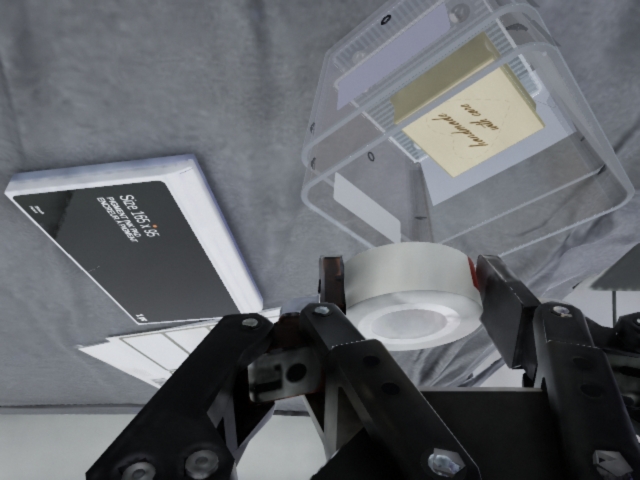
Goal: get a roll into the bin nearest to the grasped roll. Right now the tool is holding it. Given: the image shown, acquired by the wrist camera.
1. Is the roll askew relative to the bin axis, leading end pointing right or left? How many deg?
1 degree right
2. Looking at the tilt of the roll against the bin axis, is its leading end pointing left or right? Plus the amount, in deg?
1 degree right
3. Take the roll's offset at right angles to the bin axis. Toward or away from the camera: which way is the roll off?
Away from the camera
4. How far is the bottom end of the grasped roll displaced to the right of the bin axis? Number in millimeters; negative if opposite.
-30.6
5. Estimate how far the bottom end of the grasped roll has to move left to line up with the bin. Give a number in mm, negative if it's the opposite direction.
-30.6
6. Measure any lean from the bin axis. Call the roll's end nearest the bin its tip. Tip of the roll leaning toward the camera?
Yes
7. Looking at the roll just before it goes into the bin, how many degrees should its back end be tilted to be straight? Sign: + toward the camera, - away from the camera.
+2°
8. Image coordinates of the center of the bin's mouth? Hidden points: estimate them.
(468, 197)
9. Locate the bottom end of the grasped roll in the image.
(402, 278)
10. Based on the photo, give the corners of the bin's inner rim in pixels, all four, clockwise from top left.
(298, 195), (541, 40), (632, 200), (429, 283)
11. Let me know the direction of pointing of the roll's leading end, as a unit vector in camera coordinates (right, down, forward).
[-0.01, -0.83, 0.55]
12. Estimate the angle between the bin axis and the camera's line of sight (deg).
52
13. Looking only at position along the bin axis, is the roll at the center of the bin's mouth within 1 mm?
no
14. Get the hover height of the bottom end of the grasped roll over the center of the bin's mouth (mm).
27.8
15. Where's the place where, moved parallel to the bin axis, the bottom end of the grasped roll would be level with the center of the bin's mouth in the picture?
(394, 221)
